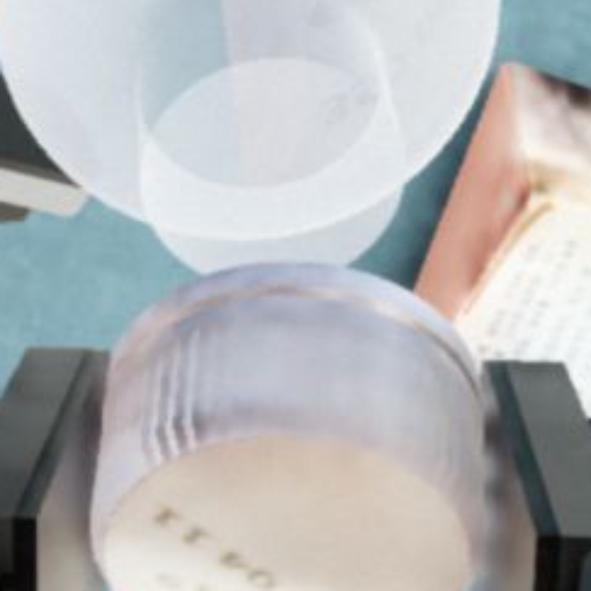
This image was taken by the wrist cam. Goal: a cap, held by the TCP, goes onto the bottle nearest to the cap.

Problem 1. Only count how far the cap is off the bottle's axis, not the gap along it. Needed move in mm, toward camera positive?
11.7 mm
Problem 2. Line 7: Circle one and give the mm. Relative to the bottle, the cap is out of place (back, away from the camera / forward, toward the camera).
Back, away from the camera, 11.7 mm
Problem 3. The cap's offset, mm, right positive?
-1.9 mm
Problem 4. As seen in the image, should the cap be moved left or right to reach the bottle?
Right
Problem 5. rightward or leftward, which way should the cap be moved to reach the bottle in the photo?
rightward
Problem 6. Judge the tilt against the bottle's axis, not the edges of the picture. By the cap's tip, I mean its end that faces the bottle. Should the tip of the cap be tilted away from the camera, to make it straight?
Yes
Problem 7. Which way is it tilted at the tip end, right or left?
right
